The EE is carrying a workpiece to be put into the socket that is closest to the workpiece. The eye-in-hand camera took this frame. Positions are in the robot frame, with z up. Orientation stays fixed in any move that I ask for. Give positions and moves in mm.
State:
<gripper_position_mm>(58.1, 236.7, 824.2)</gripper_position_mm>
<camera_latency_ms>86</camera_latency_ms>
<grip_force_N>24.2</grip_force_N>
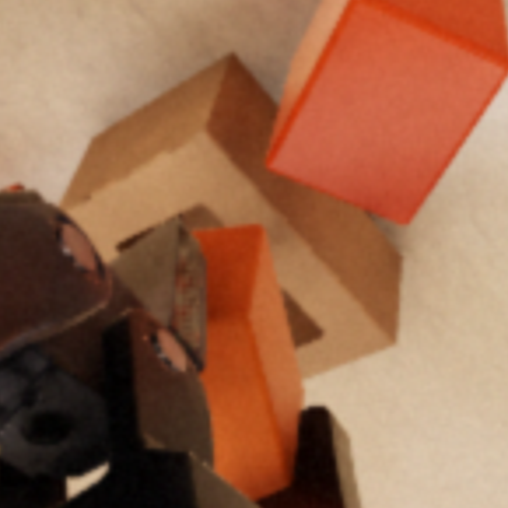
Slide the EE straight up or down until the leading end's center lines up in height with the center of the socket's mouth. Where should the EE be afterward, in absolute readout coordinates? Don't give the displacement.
(58.1, 236.7, 803.7)
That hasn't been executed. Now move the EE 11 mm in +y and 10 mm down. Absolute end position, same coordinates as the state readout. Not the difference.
(58.1, 247.7, 814.2)
